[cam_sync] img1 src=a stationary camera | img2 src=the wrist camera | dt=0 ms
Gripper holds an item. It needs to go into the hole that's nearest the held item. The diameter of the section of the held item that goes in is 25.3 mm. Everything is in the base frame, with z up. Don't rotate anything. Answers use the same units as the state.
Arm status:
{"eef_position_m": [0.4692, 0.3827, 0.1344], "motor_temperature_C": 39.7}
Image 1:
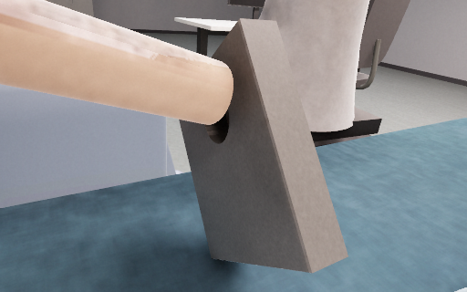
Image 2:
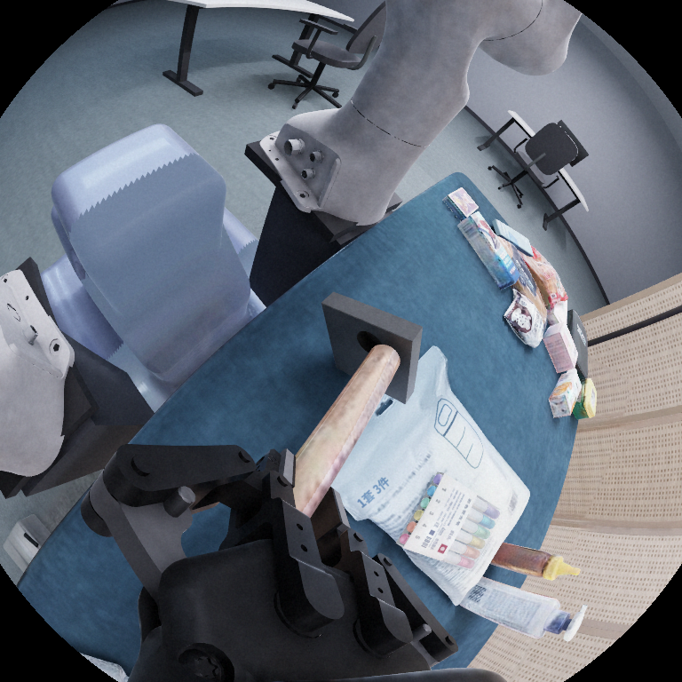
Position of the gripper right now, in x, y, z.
[0.4692, 0.3827, 0.1344]
